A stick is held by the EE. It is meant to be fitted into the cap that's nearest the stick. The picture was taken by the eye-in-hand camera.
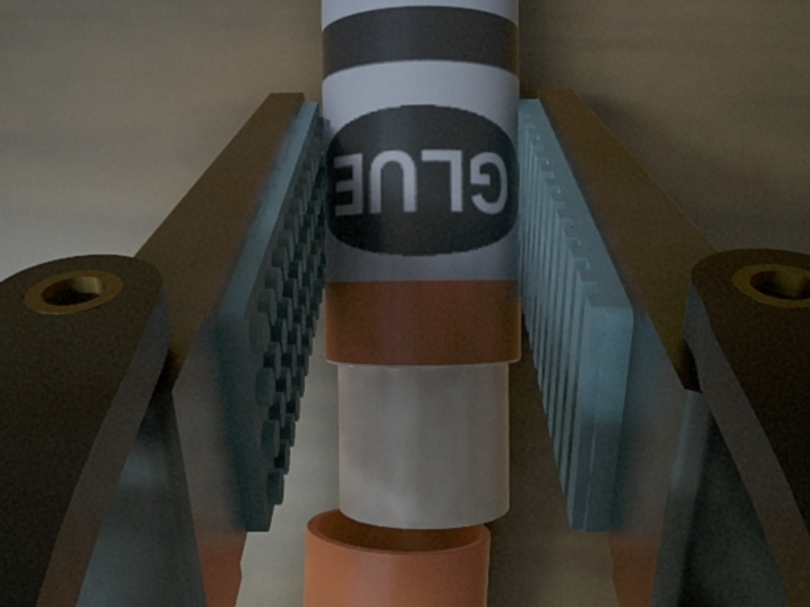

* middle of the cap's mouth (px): (398, 527)
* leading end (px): (424, 506)
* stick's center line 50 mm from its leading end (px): (420, 135)
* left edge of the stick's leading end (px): (340, 506)
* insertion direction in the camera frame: [-0.05, 1.00, 0.01]
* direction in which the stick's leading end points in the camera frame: [0.01, 1.00, 0.02]
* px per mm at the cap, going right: 7.0
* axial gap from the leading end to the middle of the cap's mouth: 4.6 mm
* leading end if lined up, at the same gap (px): (400, 494)
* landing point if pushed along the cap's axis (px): (422, 540)
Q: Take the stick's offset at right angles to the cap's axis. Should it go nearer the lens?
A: No
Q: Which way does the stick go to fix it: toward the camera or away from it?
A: Away from the camera, 6.0 mm.
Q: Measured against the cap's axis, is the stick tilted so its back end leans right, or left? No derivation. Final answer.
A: left
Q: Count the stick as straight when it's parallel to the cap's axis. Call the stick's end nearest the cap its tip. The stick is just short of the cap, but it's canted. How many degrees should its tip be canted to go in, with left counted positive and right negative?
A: +3°
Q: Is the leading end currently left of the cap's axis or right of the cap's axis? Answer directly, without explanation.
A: right
